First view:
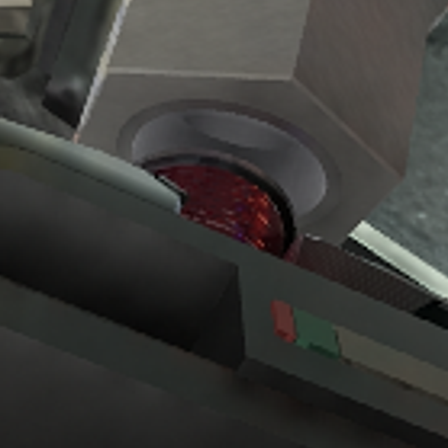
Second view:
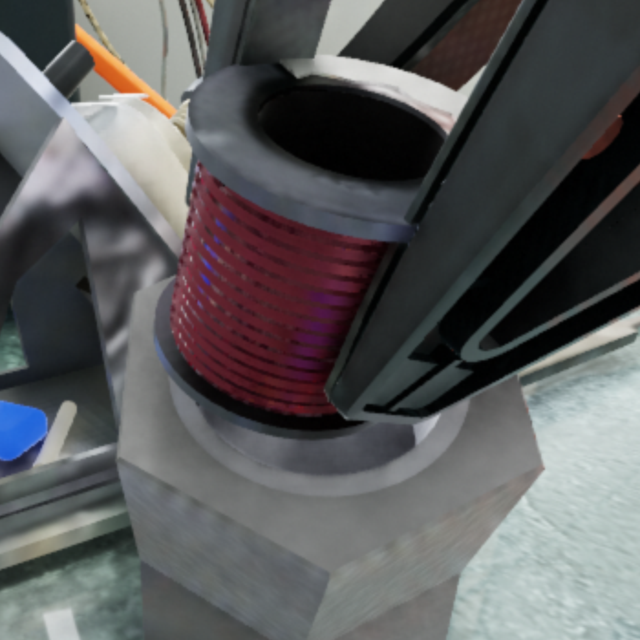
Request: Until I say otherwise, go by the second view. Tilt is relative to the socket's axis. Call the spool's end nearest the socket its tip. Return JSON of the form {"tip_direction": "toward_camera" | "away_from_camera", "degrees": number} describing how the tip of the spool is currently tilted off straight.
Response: {"tip_direction": "toward_camera", "degrees": 10}
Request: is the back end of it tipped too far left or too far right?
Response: right
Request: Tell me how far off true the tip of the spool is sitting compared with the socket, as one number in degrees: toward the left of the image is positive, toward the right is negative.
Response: 9°
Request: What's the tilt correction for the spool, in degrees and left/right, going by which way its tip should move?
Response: 9° right
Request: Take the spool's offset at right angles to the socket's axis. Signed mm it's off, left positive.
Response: 4.6 mm
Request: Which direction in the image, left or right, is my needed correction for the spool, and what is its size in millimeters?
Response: Right, 4.6 mm
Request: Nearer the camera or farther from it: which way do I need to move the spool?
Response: Farther from it.
